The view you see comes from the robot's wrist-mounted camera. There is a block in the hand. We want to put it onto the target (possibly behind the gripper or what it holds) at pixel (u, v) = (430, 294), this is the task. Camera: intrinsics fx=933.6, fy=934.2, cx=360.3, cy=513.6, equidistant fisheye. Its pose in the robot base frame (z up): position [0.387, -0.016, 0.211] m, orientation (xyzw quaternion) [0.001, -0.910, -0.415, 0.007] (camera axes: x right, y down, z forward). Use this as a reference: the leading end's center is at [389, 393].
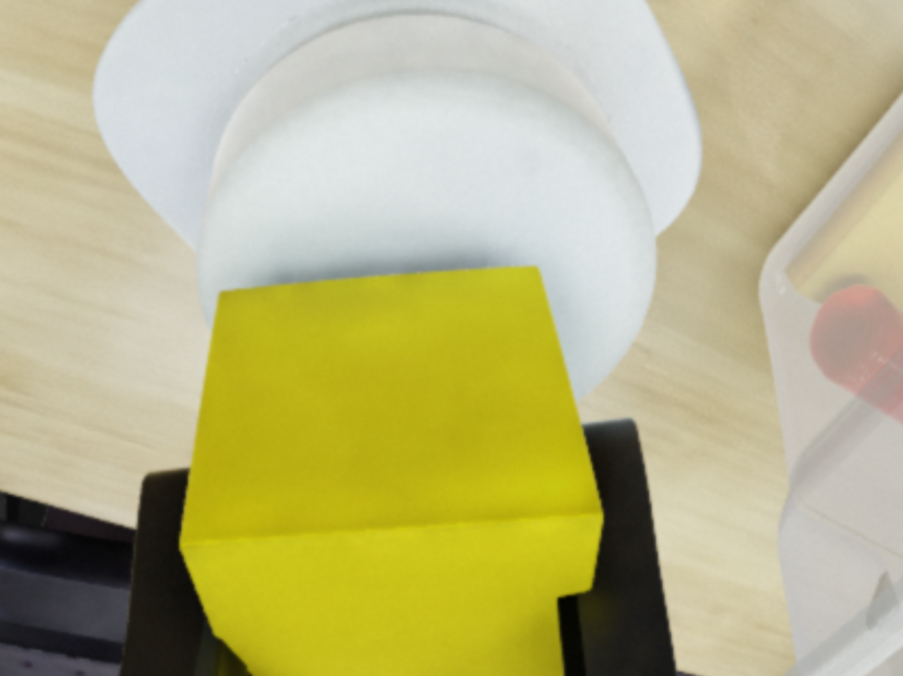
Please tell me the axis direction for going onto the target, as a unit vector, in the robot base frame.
[0.00, 0.00, -1.00]
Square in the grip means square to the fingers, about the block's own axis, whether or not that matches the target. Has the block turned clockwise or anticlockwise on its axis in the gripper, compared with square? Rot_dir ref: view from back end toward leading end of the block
Clockwise
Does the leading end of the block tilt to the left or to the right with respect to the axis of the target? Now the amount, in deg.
0 deg
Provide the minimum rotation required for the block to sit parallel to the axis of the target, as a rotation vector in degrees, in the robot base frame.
[0, 0, 0]
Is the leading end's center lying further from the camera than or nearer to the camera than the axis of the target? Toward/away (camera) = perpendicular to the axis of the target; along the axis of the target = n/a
Further
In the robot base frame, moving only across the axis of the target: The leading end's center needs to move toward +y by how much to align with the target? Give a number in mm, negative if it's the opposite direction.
-7.5
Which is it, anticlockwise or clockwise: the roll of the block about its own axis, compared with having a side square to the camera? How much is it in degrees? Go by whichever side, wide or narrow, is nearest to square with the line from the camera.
2 deg anticlockwise
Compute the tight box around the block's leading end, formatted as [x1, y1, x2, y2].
[217, 262, 539, 501]
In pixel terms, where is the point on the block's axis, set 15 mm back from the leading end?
[396, 529]
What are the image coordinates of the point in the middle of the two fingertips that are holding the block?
[402, 521]
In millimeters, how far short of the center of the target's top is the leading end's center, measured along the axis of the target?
4.1 mm
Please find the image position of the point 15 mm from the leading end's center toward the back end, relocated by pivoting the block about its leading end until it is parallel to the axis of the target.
[396, 528]
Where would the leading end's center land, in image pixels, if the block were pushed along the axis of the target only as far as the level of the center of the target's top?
[388, 363]
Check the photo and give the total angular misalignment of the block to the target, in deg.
0
